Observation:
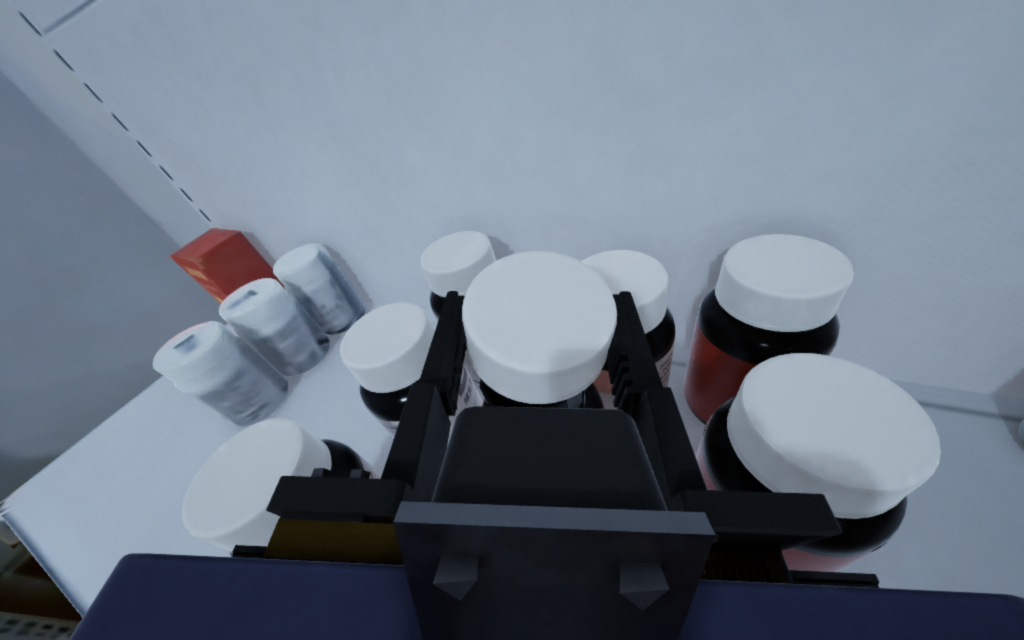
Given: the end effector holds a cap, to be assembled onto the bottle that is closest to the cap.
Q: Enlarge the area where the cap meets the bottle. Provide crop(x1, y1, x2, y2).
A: crop(420, 280, 660, 520)
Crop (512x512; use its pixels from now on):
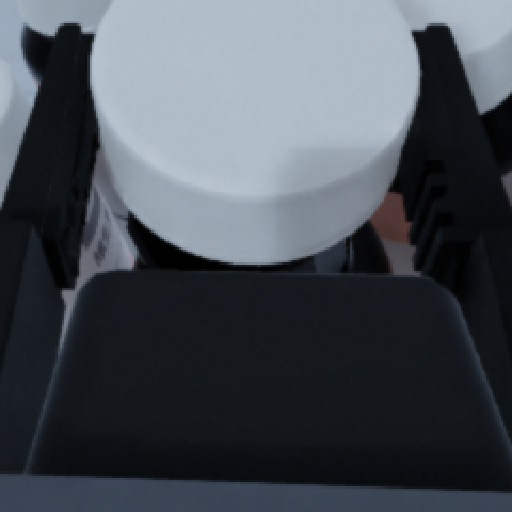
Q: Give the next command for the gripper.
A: Swing the cap's top 9 degrees to the left and 12 degrees further from the camera, pivoting on its bottom. Shift the cap 0.0065 m to the left and 0.0075 m further from the camera. Then slide it straight on.
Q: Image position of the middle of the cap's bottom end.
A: (249, 123)
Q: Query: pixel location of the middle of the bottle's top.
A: (231, 197)
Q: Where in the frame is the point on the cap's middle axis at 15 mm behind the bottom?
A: (252, 67)
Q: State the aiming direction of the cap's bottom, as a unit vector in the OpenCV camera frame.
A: [0.02, 0.58, 0.81]
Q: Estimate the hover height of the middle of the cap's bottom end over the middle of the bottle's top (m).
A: 0.0265 m
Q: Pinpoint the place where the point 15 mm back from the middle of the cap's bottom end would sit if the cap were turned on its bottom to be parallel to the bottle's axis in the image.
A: (232, 55)
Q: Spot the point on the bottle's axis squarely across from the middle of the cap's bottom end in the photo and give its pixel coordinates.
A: (202, 102)
